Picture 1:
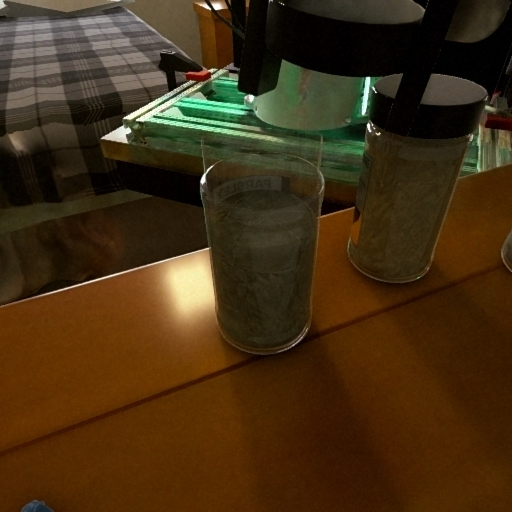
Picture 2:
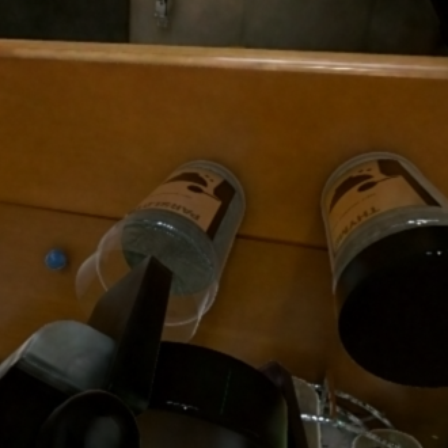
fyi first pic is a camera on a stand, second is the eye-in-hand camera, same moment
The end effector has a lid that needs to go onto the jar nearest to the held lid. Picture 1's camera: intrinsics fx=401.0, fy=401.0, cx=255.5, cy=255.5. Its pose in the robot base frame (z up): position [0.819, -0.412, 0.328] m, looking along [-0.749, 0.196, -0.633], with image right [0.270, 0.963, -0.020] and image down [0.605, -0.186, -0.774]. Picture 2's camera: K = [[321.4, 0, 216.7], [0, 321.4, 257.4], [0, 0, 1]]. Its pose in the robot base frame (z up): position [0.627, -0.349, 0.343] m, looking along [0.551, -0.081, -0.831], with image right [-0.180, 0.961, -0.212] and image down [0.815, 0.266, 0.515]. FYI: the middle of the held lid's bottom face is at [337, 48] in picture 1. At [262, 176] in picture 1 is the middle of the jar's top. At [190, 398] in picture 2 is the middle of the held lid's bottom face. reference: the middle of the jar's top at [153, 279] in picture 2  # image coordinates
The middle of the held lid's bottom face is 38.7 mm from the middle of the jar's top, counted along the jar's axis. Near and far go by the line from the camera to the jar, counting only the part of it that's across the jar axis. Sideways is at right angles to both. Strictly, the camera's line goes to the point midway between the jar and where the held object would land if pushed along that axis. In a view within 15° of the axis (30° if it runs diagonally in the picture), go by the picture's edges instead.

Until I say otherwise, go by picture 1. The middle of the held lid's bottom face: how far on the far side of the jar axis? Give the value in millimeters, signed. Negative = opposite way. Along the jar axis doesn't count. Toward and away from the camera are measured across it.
9.8
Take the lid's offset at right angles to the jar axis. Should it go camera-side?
Yes.
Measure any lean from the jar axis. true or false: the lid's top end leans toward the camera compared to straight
true
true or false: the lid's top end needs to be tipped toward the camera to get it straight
false
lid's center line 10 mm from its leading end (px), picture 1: [345, 10]
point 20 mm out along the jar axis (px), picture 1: [261, 120]
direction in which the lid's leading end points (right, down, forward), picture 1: [-0.08, 0.70, 0.71]
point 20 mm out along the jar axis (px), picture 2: [127, 318]
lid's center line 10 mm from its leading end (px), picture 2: [179, 444]
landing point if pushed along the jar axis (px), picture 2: [222, 297]
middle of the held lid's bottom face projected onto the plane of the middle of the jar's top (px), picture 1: [326, 165]
